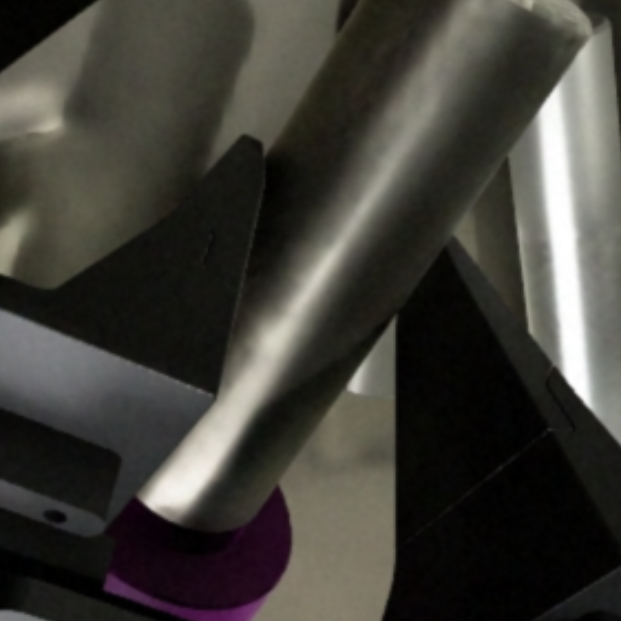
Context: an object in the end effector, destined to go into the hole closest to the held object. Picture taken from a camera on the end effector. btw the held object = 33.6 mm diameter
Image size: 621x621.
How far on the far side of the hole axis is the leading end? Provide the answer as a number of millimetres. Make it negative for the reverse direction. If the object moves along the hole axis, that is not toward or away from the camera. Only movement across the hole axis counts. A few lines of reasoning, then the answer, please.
Leading end at (185, 458), hole at (171, 479)
Gap along the axis ≈ 7.8 mm
Pushed straight in, it lands at (166, 488)
Its miss has a component of 9.7 px nearer to the camera
Scale that way ≈ 3.43 px/mm
Offset = 9.7 / 3.43 = 2.8 mm
=> -2.8
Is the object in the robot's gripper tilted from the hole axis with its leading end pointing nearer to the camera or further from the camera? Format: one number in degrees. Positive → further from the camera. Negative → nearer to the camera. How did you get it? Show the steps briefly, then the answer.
If it were straight, the object would be seen about 54° from end-on
It's seen about 50° from end-on
Its back end leans 54 - 50 = 4° nearer to the camera, so its leading end points further from the camera
=> 4
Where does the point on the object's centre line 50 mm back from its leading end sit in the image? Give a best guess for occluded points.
(314, 260)
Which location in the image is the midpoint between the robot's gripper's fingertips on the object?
(349, 200)
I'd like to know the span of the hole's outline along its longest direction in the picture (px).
177 px
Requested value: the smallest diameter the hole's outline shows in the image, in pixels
116 px
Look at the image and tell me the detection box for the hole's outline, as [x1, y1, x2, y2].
[90, 413, 247, 555]
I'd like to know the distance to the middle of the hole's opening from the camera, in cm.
20.7 cm
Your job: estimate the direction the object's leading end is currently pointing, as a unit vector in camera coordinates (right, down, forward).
[-0.49, 0.82, 0.30]
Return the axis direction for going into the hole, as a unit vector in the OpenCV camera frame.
[-0.50, 0.83, 0.23]
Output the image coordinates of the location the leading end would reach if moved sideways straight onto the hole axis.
(189, 449)
